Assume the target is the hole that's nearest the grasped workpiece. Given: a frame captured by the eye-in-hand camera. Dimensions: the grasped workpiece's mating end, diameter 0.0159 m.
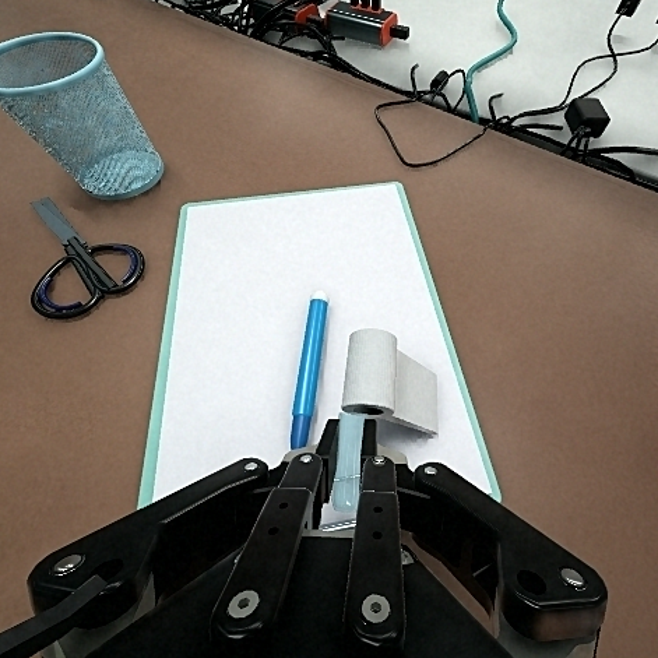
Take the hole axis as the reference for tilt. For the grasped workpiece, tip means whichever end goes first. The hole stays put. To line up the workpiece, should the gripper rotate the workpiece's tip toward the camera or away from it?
Rotate the tip 8.2° away from the camera.

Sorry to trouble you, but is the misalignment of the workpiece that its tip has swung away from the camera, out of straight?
No

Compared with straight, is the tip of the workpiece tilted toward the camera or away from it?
The tip is tilted 8.2° toward the camera.

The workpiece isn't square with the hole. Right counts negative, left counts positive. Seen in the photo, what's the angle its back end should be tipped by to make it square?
1.5°

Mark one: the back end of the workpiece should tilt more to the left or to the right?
left

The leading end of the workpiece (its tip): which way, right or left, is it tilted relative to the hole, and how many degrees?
Left, 1.5°

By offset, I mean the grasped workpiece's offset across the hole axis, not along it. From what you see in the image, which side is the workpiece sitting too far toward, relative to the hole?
The left

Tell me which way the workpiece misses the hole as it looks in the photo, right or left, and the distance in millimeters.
Left, 7 millimeters

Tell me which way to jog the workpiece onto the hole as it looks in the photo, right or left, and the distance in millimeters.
Right, 7 millimeters
